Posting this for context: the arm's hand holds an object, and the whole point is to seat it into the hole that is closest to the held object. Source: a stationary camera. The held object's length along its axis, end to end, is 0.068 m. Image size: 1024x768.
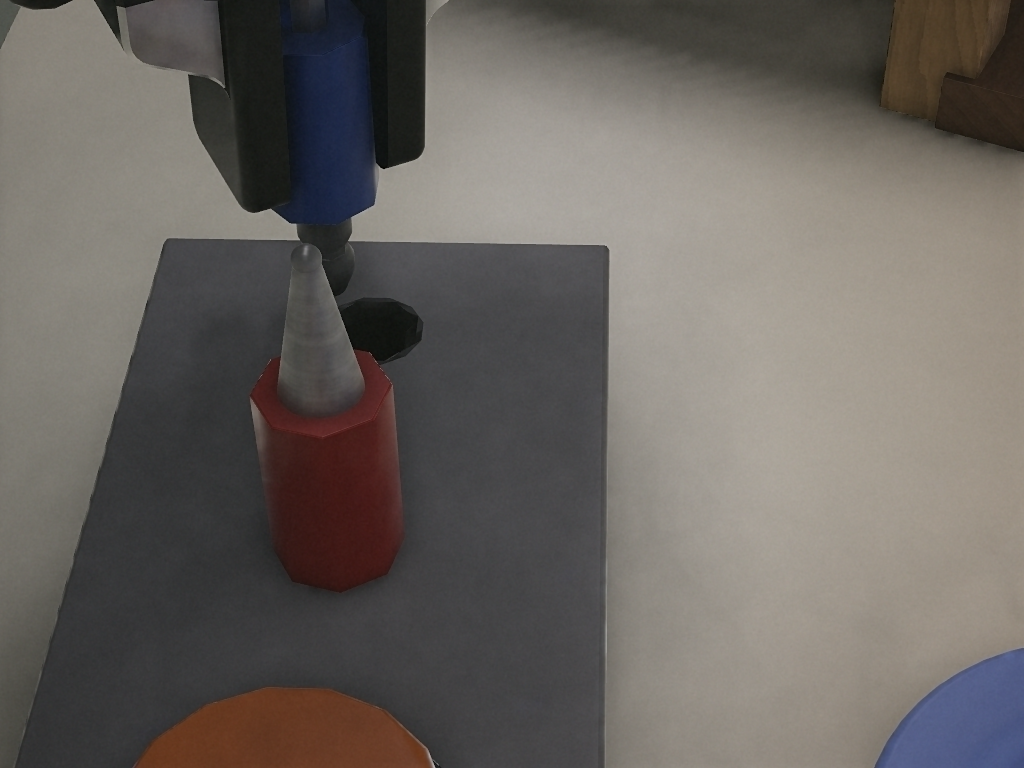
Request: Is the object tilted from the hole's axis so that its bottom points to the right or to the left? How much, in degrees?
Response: 1 degree left
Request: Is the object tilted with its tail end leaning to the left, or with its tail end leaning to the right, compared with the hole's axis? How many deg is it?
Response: 1 degree right
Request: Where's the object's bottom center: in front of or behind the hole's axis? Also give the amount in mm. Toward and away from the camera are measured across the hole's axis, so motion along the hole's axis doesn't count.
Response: 6.9 mm behind
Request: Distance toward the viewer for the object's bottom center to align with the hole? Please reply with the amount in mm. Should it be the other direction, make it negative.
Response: 6.9
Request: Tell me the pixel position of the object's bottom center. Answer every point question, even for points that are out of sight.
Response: (330, 287)
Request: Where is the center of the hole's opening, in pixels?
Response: (371, 330)
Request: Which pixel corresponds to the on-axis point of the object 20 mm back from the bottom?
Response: (320, 179)
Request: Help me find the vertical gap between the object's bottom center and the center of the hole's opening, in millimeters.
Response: 3.2
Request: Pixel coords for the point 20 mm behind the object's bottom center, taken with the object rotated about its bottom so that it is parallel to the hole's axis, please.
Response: (318, 179)
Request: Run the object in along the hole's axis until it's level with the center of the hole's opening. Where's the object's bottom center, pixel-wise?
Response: (331, 304)
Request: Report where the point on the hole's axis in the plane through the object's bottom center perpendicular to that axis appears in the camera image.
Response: (370, 314)
